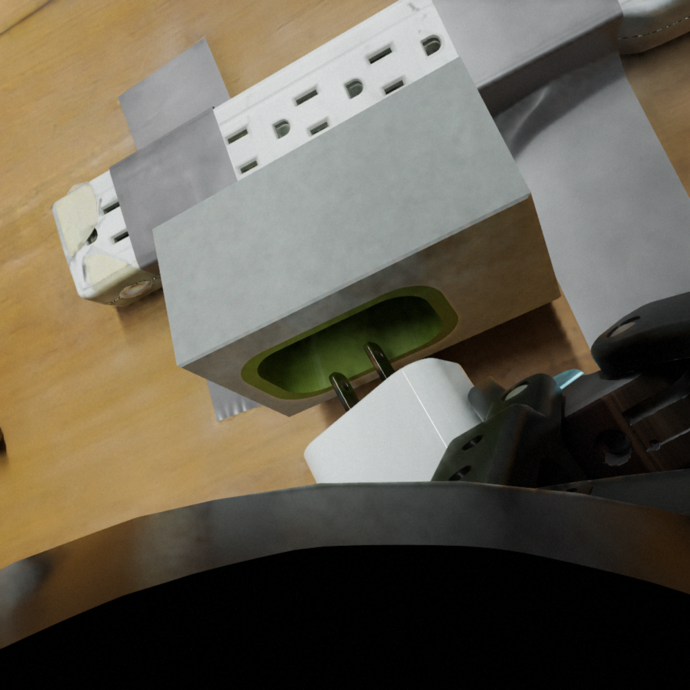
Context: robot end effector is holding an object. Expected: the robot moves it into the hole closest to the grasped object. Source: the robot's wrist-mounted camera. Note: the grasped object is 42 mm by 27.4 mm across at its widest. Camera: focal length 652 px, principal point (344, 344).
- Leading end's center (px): (352, 358)
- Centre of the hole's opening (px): (351, 349)
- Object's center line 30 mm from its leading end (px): (409, 460)
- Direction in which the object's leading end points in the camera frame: [-0.44, -0.78, 0.44]
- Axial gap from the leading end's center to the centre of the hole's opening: 2.7 mm
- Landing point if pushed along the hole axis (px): (349, 349)
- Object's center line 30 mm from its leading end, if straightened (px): (387, 470)

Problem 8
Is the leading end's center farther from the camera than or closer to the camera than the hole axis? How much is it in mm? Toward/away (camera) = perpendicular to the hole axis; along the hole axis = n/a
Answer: Closer, 0.1 mm

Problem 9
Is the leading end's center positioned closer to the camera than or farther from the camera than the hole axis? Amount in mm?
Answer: Closer, 0.1 mm

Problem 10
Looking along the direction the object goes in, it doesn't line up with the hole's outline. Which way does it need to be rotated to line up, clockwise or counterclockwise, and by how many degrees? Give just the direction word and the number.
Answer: clockwise 15

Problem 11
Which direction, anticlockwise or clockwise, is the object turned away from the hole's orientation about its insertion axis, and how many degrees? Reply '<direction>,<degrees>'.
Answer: anticlockwise,15

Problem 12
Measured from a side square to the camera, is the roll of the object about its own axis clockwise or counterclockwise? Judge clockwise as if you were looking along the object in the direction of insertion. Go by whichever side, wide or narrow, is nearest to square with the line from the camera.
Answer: Counterclockwise

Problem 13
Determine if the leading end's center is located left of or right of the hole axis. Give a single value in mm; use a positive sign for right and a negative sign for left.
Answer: -0.6

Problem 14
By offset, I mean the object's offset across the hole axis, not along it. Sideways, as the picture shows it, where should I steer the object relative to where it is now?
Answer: Further right

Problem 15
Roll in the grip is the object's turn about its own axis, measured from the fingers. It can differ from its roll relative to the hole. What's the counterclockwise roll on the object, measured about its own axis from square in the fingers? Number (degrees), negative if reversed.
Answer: 17

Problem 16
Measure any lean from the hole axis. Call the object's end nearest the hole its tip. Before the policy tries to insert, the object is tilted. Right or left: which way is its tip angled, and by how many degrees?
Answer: Left, 11 degrees

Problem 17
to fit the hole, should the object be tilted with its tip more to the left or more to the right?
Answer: right
